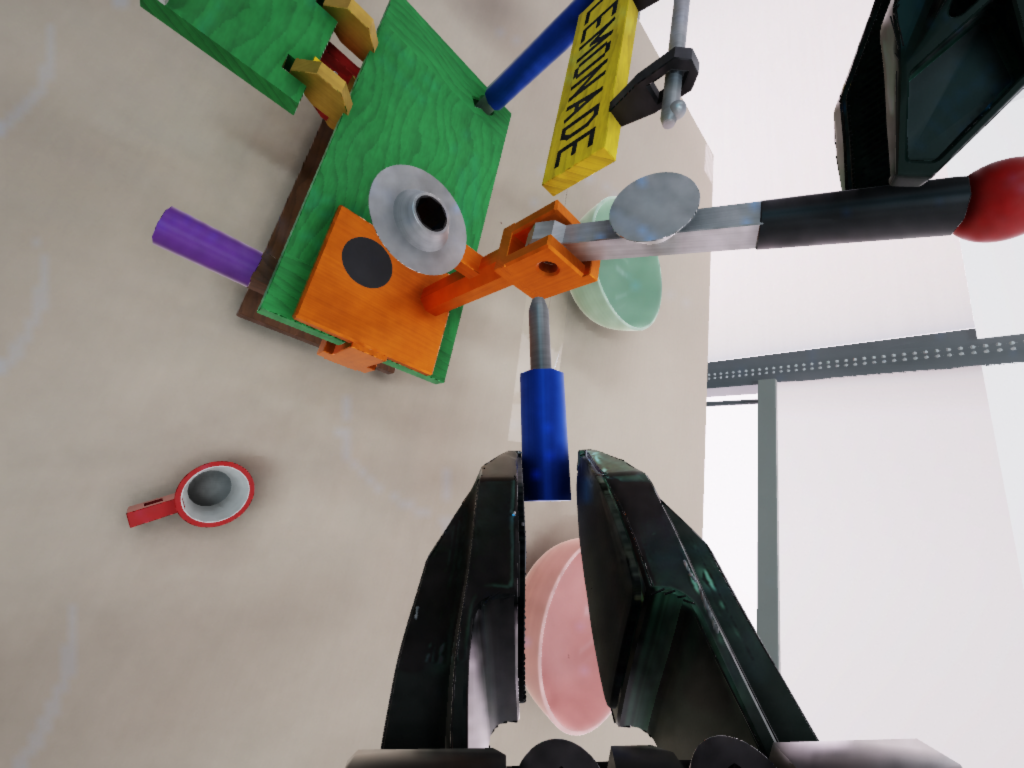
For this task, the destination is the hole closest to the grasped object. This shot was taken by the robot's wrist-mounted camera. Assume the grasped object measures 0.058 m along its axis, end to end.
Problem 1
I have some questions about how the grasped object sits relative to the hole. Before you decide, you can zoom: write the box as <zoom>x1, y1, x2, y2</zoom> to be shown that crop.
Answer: <zoom>400, 200, 620, 420</zoom>
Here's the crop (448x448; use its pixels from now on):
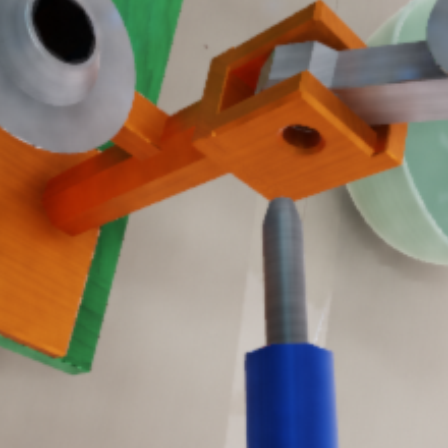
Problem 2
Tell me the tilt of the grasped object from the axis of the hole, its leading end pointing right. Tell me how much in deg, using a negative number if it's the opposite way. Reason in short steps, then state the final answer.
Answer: Leading end at (281, 201)
30 mm back along its center line: (289, 396)
If it were straight, that would be at (242, 393)
The difference has a component of 46.4 px right
At about 7.31 px/mm, that's 46.4 / 7.31 = 6.3 mm
Its tail end leans asin(6.3 / 30) = 12° that way, so its leading end points left
Answer: -12
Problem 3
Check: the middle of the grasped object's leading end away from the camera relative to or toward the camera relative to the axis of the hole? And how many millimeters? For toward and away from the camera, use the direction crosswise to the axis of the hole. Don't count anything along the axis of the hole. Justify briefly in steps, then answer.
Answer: Leading end at (281, 201), hole at (300, 139)
Gap along the axis ≈ 16.5 mm
Pushed straight in, it lands at (300, 108)
Its miss has a component of 30.9 px toward the camera
Scale that way ≈ 3.77 px/mm
Offset = 30.9 / 3.77 = 8.2 mm
Answer: toward, 8.2 mm
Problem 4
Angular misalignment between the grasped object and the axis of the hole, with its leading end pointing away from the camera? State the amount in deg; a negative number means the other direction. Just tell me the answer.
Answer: 1
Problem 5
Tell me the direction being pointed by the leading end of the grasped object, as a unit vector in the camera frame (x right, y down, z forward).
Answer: [-0.02, -0.95, 0.31]
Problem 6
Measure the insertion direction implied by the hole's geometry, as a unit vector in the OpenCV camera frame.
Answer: [0.20, -0.94, 0.28]
